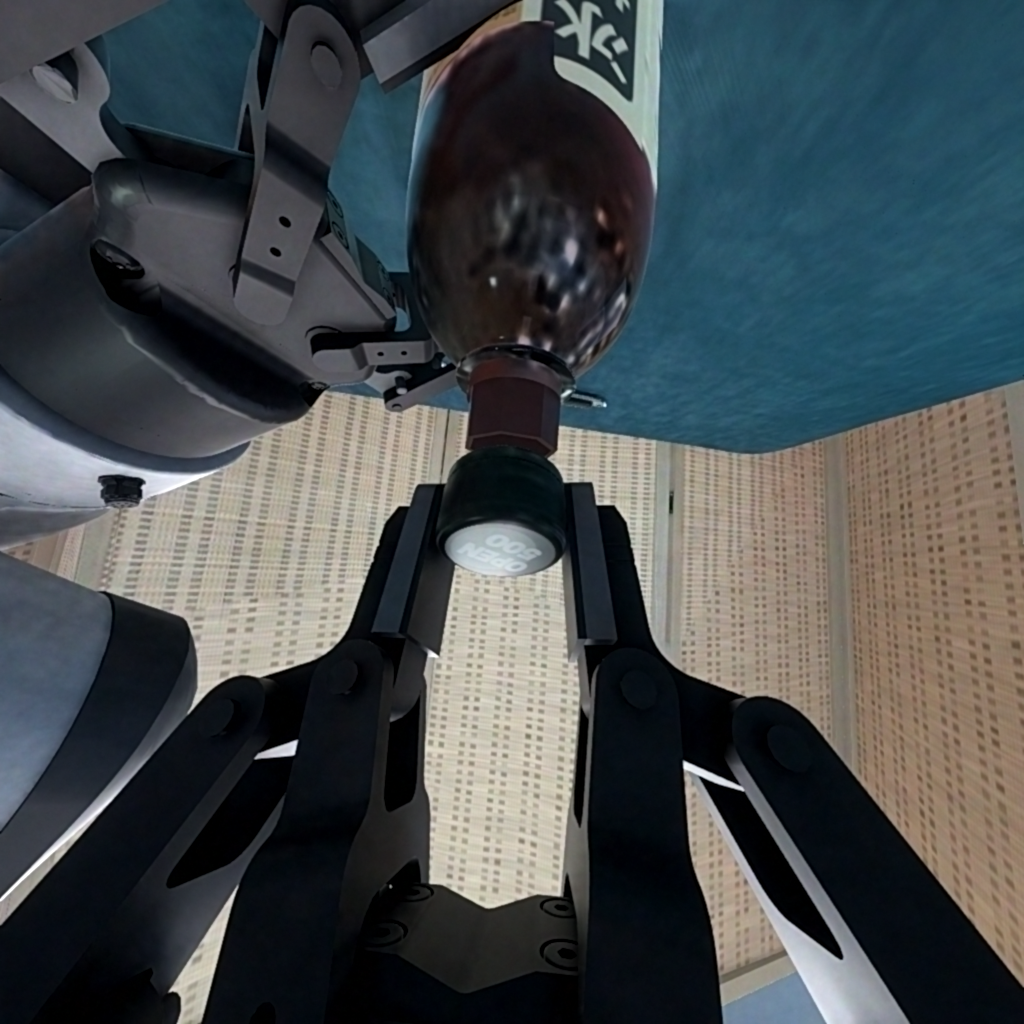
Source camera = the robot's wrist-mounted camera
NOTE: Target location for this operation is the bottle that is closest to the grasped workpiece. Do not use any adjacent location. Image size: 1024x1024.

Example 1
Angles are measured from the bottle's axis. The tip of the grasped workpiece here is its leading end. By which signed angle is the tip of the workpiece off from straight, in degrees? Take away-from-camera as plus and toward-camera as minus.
+27°
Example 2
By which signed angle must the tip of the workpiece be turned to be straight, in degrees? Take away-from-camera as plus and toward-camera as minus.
-27°
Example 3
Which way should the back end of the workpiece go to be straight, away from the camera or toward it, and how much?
Away from the camera, 27 degrees.
